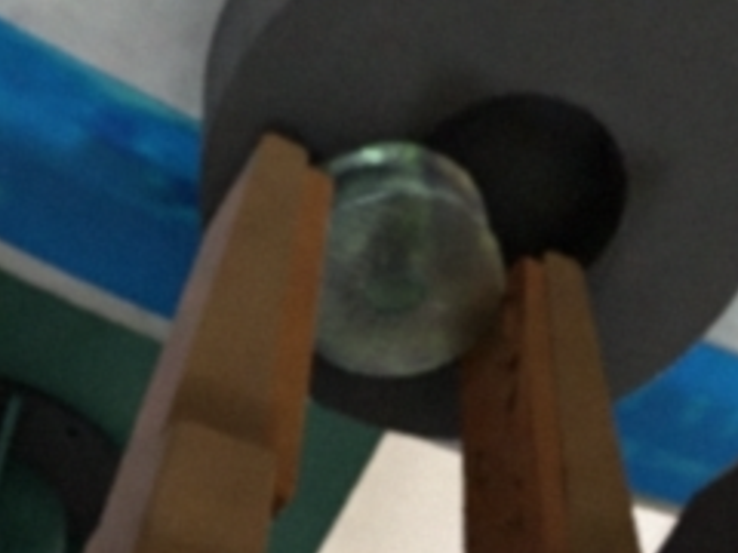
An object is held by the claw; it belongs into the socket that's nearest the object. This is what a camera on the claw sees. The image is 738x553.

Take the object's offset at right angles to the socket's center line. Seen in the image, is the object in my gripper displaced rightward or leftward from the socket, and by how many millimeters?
Leftward, 13.1 mm

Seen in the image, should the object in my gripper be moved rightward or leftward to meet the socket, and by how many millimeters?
Rightward, 13.1 mm
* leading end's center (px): (384, 232)
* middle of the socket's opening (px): (512, 204)
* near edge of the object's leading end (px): (346, 148)
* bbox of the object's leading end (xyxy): [282, 141, 485, 316]
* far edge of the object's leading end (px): (420, 309)
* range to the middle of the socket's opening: 11.7 cm
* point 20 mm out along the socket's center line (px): (567, 304)
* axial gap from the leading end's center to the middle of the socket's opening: 1.5 mm
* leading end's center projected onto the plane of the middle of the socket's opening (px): (382, 225)
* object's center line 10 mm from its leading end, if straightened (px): (400, 283)
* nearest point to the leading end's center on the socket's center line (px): (516, 210)
